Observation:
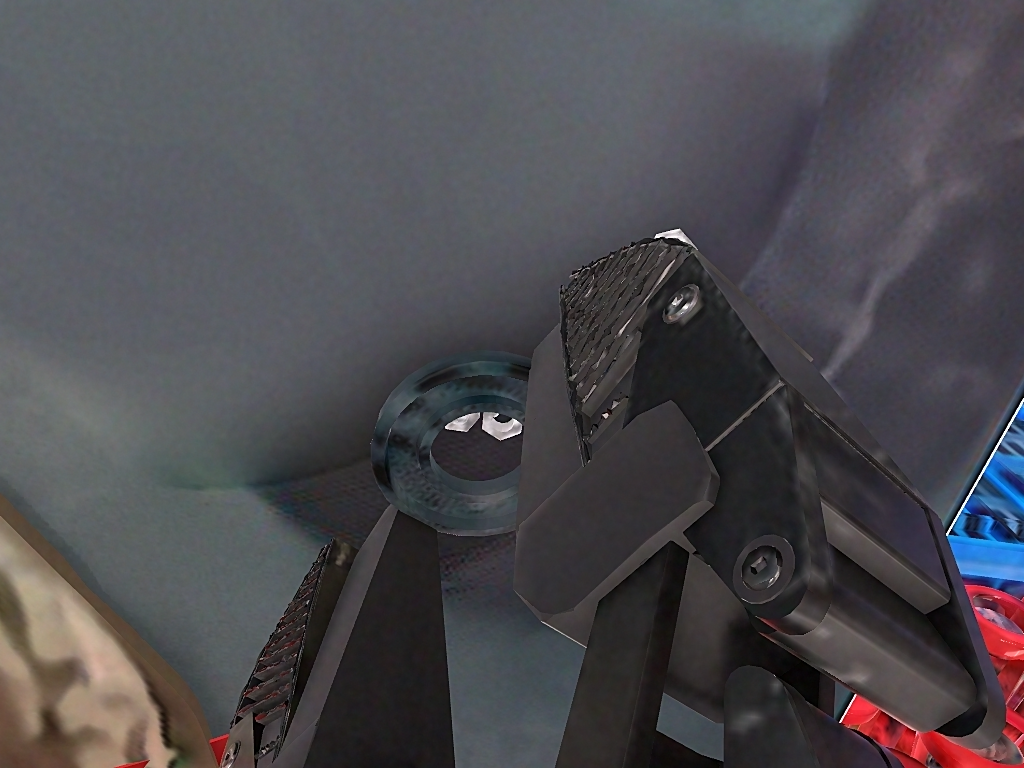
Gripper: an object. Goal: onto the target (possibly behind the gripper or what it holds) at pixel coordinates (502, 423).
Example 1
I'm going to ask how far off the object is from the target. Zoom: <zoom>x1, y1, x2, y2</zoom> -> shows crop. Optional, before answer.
<zoom>330, 240, 650, 560</zoom>
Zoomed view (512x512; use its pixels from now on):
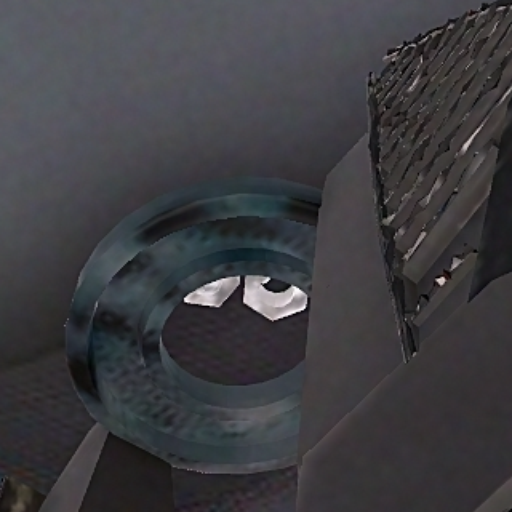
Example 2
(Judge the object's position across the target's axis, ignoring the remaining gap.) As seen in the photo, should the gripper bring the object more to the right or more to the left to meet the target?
It should bring it more to the right.
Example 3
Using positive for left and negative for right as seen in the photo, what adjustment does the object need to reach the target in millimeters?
-4.5 mm
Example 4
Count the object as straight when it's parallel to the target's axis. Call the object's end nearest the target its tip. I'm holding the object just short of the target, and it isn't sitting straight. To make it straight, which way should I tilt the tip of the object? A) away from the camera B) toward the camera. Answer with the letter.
A
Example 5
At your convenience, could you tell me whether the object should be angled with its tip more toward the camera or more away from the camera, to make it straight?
Away
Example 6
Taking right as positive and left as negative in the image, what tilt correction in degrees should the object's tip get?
7°
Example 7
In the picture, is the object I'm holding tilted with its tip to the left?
Yes
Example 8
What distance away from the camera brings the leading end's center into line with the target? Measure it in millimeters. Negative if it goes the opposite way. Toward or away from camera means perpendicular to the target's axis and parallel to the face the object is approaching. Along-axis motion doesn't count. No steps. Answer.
-2.4
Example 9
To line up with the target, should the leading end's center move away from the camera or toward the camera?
toward
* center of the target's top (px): (275, 293)
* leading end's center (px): (241, 322)
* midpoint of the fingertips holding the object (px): (240, 293)
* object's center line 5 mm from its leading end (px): (244, 345)
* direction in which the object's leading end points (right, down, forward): [-0.11, -0.54, 0.84]
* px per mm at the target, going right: 7.0
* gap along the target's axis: 4.7 mm
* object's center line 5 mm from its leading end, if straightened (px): (240, 341)
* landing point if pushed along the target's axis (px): (243, 305)
